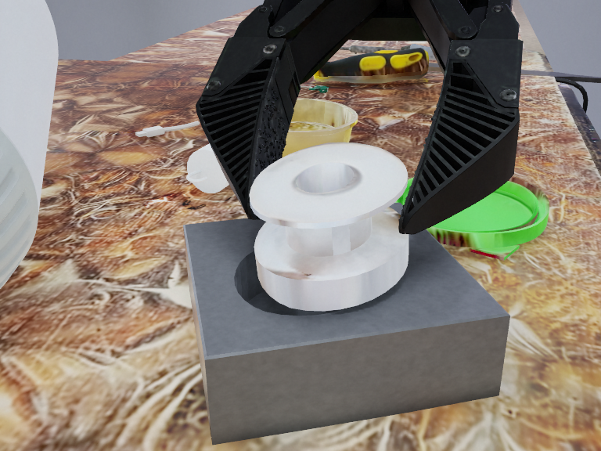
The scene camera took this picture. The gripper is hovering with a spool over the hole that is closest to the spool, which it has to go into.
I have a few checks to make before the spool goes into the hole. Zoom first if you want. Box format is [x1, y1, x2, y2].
[140, 100, 480, 440]
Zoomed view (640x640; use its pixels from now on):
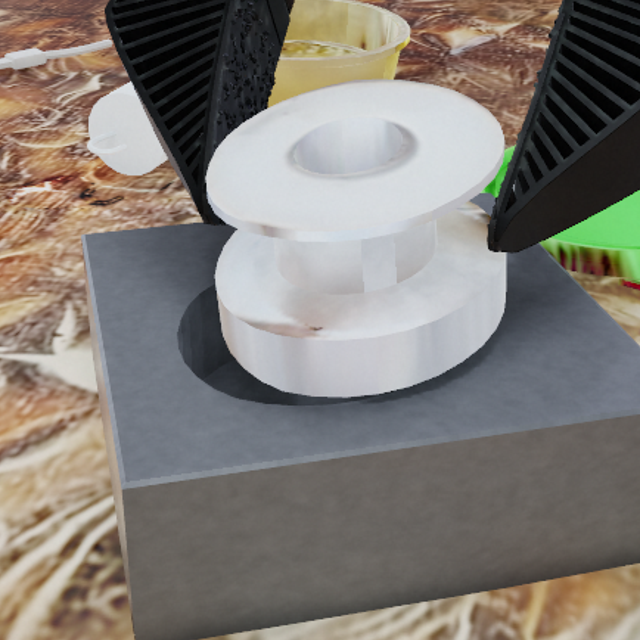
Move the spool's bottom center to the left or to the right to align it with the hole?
left
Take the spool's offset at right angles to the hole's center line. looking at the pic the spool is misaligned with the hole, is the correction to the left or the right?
to the left
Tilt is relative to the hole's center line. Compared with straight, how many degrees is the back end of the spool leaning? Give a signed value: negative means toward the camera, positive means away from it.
-8°
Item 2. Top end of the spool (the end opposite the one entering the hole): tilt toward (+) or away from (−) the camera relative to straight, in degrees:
8°
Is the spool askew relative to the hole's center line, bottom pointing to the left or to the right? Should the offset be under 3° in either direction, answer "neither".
right
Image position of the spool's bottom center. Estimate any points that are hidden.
(355, 299)
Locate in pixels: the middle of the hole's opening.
(313, 325)
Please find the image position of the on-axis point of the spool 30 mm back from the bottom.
(345, 152)
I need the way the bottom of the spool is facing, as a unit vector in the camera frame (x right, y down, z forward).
[0.08, 0.84, 0.54]
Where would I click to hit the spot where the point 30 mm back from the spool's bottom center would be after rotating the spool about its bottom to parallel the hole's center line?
(356, 141)
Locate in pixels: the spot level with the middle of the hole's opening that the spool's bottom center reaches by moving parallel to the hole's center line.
(355, 325)
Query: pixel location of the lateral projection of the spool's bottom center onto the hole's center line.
(313, 298)
